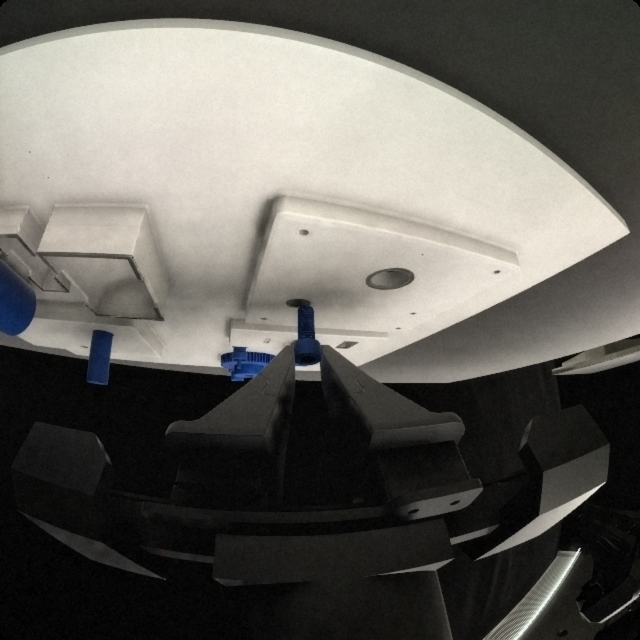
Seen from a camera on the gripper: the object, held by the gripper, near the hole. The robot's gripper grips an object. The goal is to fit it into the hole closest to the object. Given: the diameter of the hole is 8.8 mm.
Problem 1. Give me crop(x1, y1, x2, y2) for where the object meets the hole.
crop(240, 280, 340, 380)
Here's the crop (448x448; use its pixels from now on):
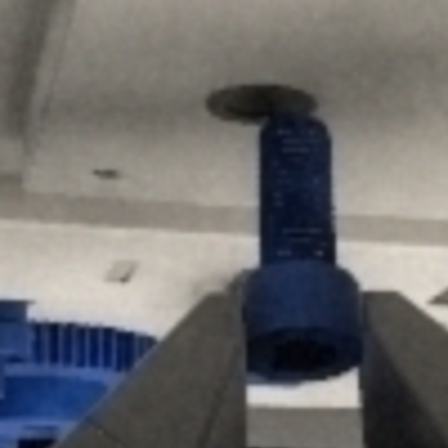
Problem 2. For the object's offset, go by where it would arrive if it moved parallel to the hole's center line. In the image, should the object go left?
Yes
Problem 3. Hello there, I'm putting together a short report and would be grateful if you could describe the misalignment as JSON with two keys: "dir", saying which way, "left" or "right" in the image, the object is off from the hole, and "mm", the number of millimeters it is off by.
{"dir": "right", "mm": 3.7}
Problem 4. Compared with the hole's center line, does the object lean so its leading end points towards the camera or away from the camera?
Away
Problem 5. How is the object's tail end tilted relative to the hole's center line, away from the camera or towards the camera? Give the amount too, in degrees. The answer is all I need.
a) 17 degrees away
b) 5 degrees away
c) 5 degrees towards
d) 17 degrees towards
d
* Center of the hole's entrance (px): (261, 105)
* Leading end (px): (294, 134)
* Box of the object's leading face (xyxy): [257, 112, 330, 155]
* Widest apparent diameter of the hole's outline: 77 px
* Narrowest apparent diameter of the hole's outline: 28 px
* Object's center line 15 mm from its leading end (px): (298, 247)
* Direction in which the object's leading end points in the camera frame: [-0.06, -0.82, 0.57]
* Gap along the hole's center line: 3.5 mm
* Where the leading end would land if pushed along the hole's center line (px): (293, 105)
